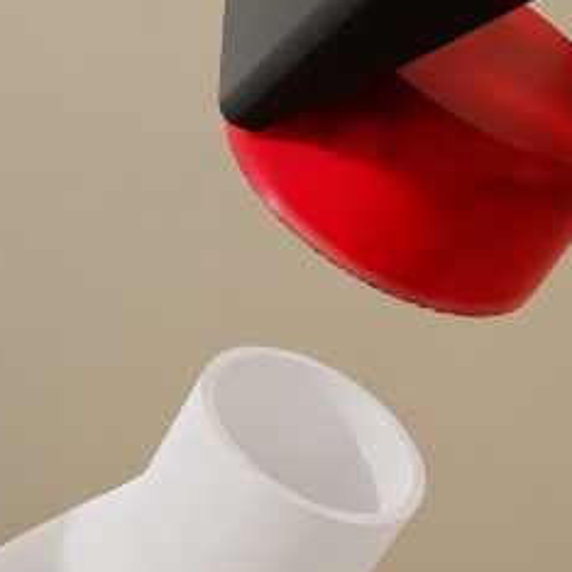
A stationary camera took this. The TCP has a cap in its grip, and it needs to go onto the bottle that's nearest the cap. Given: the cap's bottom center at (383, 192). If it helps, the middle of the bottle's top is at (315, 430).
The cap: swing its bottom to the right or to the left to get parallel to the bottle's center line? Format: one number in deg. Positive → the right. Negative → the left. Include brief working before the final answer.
Bottom at (383, 192)
10 mm back along its center line: (445, 99)
If it were straight, that would be at (442, 95)
The difference has a component of 5.0 px to the right
At about 12.15 px/mm, that's 5.0 / 12.15 = 0.4 mm
Its rear end leans asin(0.4 / 10) = 2° that way, so its bottom points to the left
Answer: 2
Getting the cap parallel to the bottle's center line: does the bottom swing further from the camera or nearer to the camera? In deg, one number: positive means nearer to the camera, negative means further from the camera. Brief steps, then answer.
If it were straight, the cap would be seen about 67° from end-on
It's seen about 64° from end-on
Its rear end leans 67 - 64 = 3° nearer to the camera, so its bottom points further from the camera
Answer: 3
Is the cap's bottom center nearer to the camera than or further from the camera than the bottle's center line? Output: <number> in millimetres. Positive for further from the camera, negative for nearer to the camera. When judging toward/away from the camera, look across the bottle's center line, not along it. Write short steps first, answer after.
Bottom at (383, 192), bottle at (315, 430)
Gap along the axis ≈ 26.5 mm
Pushed straight on, it lands at (249, 415)
Its miss has a component of 22.4 px nearer to the camera
Scale that way ≈ 5.5 px/mm
Offset = 22.4 / 5.5 = 4.1 mm
Answer: -4.1
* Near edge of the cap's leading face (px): (332, 266)
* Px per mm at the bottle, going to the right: 10.3
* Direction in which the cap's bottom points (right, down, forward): [-0.45, 0.65, 0.61]
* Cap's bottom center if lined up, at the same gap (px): (453, 214)
